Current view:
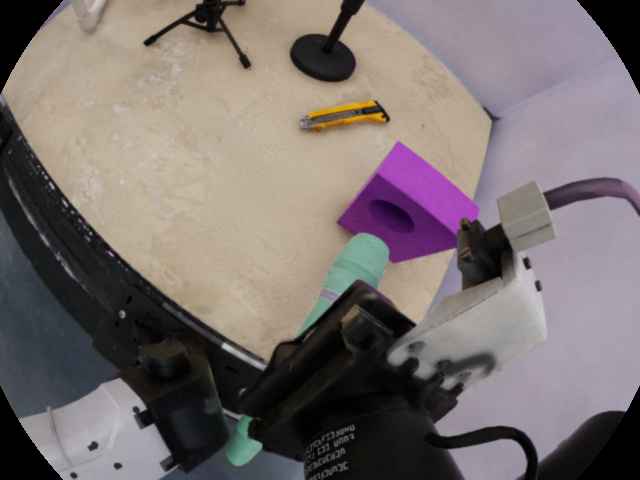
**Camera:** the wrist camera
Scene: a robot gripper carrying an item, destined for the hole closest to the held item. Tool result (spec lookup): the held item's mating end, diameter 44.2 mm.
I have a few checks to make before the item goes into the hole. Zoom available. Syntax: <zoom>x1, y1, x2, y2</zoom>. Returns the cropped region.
<zoom>330, 170, 460, 300</zoom>
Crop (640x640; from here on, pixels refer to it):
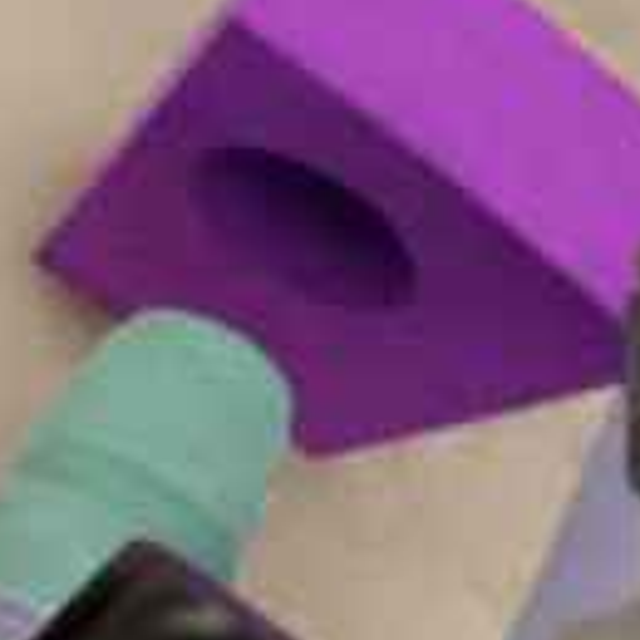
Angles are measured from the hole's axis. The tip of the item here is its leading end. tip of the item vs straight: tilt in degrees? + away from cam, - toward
+7°
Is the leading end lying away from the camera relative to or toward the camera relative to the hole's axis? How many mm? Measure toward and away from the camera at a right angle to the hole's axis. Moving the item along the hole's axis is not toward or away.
15 mm away
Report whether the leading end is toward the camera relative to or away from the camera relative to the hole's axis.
Away
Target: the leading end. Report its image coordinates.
(212, 359)
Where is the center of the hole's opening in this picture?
(298, 233)
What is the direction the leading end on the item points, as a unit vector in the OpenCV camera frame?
[0.52, -0.78, 0.36]
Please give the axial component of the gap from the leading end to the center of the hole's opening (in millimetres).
25
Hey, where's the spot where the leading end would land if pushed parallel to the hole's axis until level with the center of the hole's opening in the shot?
(272, 258)
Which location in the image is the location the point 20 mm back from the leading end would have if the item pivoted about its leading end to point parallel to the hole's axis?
(159, 447)
